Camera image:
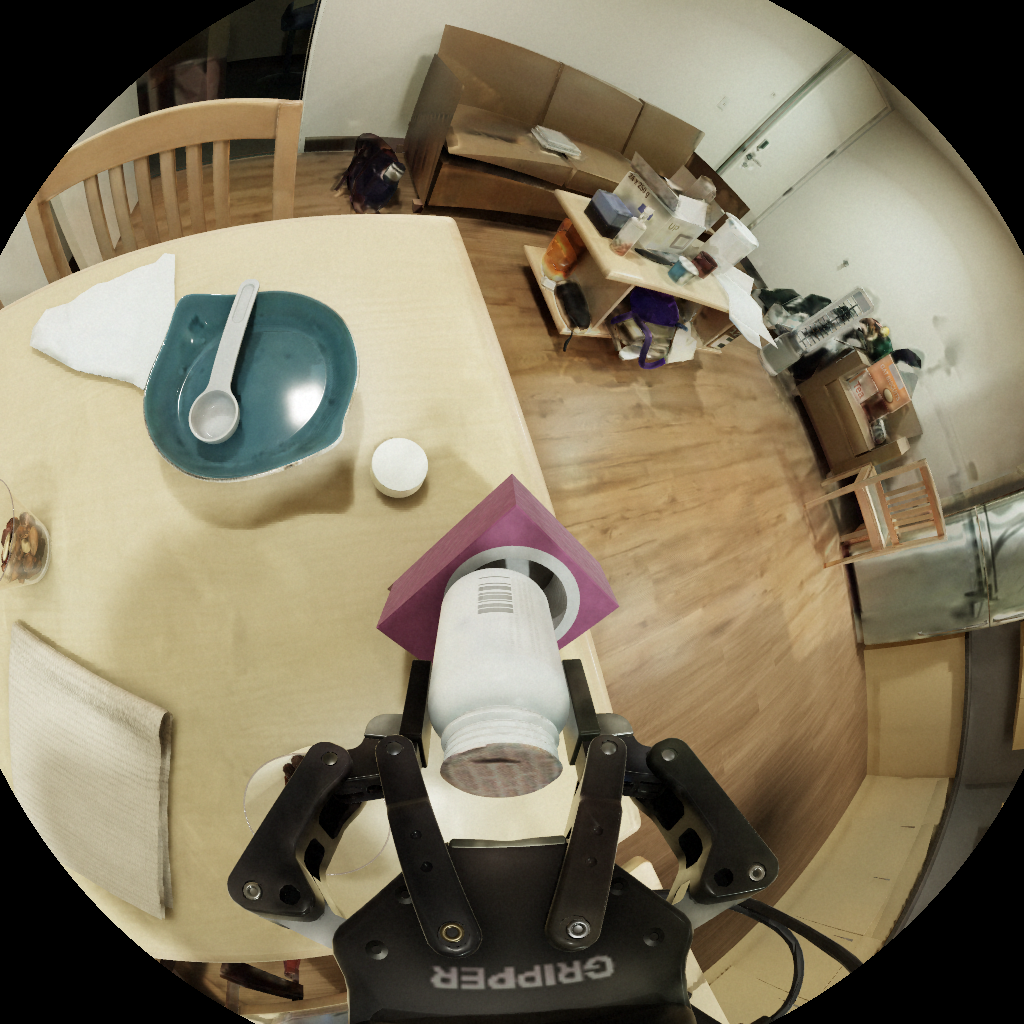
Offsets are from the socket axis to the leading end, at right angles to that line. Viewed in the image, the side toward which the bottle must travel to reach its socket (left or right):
Right
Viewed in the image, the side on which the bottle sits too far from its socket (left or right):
Left
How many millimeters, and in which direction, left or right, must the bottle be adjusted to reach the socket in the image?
8 mm, right
